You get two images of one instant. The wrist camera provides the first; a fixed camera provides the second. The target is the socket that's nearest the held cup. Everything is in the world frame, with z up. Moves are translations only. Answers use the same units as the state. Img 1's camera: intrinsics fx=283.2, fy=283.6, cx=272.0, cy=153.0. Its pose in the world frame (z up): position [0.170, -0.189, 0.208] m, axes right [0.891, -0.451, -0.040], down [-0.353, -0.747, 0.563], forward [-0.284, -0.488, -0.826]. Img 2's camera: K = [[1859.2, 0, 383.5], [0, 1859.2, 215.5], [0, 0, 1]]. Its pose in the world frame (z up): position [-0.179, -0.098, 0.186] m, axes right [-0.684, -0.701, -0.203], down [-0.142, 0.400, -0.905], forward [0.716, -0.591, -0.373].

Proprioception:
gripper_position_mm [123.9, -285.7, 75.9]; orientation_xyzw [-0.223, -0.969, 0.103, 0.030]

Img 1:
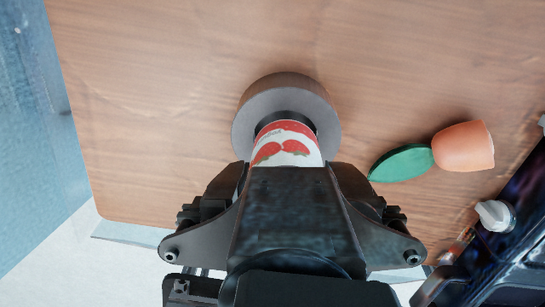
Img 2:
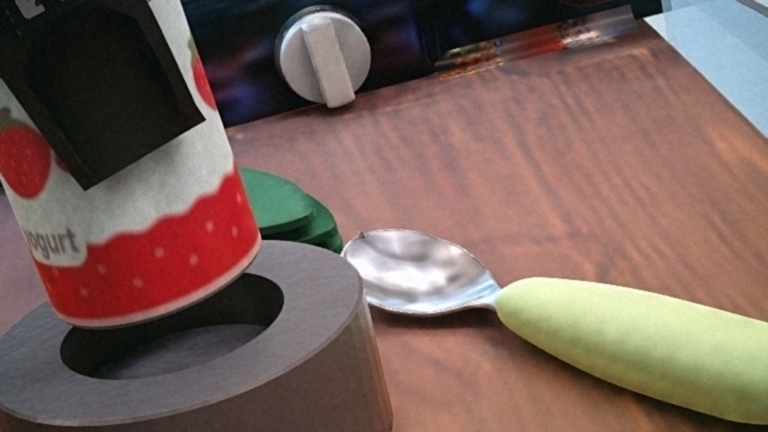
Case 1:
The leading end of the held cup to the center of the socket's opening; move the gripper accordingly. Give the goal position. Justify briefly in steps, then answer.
Now at [123.9, -285.7, 75.9]
Move by [-0.3, 0.2, -11.0]
x: 123.9 - 0.3 = 123.6
y: -285.7 + 0.2 = -285.5
z: 75.9 - 11.0 = 64.9
Answer: [123.6, -285.5, 64.9]
